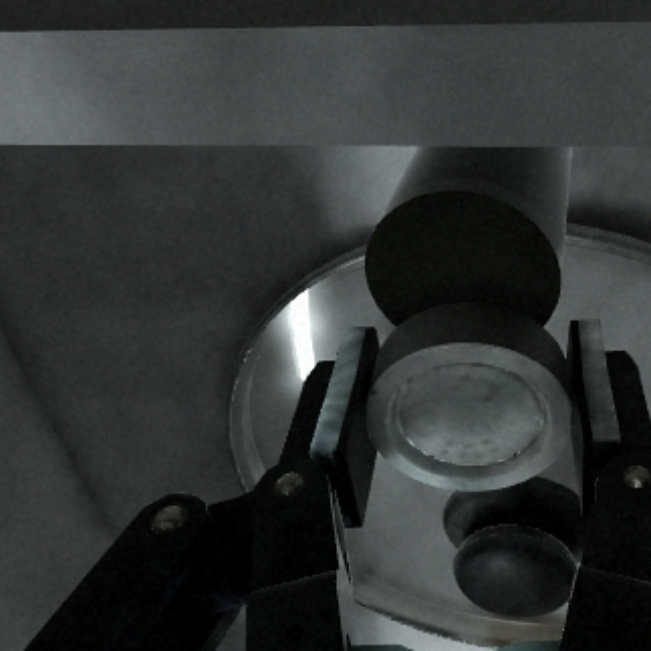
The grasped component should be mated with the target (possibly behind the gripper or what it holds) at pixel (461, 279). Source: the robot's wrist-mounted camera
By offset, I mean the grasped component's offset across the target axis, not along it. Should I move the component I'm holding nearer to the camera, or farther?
I should move it nearer.
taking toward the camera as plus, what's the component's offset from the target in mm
-19.0 mm
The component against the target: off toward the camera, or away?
away
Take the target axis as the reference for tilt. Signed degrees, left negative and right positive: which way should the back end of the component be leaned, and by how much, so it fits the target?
-6°
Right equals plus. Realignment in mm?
-6.7 mm
